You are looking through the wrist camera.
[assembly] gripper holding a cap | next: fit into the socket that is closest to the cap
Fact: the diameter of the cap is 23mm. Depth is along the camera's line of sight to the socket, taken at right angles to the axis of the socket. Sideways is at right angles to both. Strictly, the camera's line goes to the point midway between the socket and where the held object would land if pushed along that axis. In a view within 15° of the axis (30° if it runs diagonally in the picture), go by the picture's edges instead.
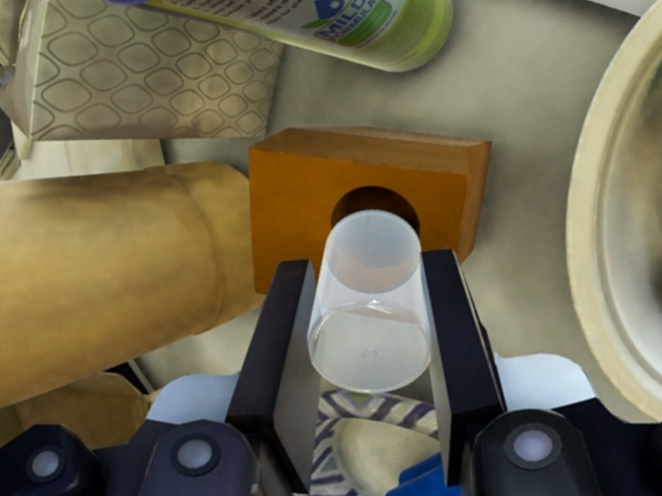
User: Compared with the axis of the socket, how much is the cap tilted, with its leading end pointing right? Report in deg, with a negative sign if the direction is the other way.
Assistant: -10
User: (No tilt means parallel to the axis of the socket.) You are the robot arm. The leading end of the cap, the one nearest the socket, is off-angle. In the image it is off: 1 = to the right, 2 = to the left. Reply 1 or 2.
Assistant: 2
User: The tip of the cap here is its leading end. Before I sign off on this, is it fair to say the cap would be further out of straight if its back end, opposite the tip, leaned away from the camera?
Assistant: No
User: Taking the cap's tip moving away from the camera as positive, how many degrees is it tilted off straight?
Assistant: 5°
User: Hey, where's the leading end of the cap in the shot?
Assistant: (372, 253)
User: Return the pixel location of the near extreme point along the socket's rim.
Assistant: (392, 190)
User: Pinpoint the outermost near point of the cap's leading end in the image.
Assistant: (391, 213)
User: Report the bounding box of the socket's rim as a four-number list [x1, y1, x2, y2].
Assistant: [330, 185, 420, 268]
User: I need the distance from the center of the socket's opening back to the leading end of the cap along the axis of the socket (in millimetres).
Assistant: 13.6
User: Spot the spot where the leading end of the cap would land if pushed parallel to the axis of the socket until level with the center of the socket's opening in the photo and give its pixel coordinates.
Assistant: (383, 230)
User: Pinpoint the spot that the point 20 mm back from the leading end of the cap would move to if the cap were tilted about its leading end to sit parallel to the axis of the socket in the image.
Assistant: (352, 299)
